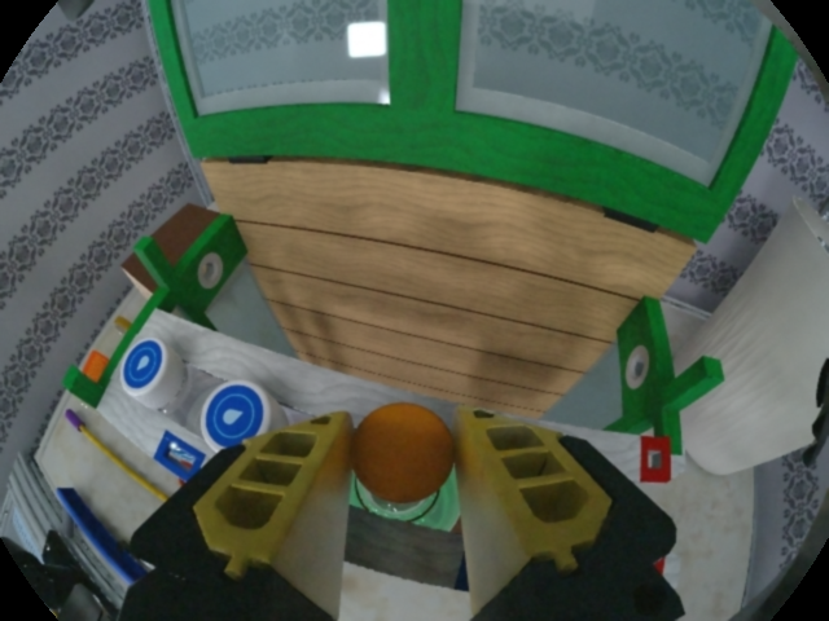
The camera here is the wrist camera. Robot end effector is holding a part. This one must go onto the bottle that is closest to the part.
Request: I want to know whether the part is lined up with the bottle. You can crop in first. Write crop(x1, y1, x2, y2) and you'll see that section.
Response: crop(320, 350, 530, 560)
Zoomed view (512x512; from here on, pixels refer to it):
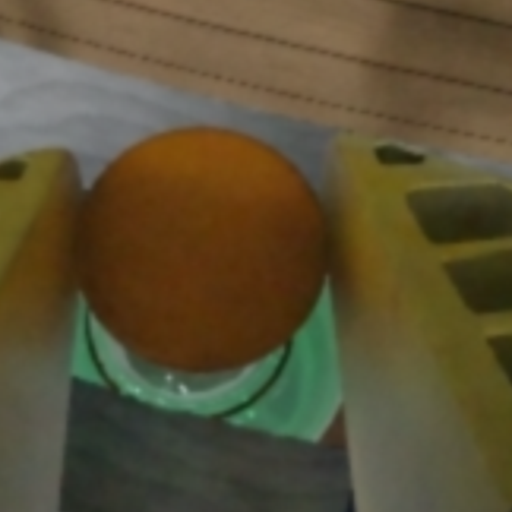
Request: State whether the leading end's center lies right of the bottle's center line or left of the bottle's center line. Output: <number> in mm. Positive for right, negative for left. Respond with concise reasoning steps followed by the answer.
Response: Leading end at x=202, y=259, bottle at x=184, y=312
Gap along the axis ≈ 2.9 mm
Pushed straight on, it lands at x=202, y=263
Its miss has a component of 17.4 px right
Scale that way ≈ 7.75 px/mm
Offset = 17.4 / 7.75 = 2.2 mm
Answer: +2.2
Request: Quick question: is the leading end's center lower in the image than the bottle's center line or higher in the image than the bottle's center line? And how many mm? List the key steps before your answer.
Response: Leading end at x=202, y=259, bottle at x=184, y=312
Gap along the axis ≈ 2.9 mm
Pushed straight on, it lands at x=202, y=263
Its miss has a component of 49.1 px up in the image
Scale that way ≈ 7.36 px/mm
Offset = 49.1 / 7.36 = 6.7 mm
Answer: Higher, 6.7 mm
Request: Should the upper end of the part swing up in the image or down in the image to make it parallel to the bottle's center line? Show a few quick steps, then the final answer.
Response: Leading end at x=202, y=259
10 mm back along its center line: x=201, y=248
If it were straight, that would be at x=200, y=243
The difference has a component of 5.1 px down in the image
At about 8.23 px/mm, that's 5.1 / 8.23 = 0.6 mm
Its upper end leans asin(0.6 / 10) = 3° that way, so its leading end points up in the image
Answer: Up
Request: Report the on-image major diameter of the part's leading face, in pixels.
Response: 235 px
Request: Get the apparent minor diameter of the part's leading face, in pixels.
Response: 225 px
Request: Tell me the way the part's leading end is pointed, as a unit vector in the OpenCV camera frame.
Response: [-0.02, 0.55, 0.84]
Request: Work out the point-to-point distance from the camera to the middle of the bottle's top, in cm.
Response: 10.6 cm
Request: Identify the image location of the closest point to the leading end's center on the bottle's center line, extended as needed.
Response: x=183, y=309
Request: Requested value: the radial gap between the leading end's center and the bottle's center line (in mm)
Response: 7.0 mm
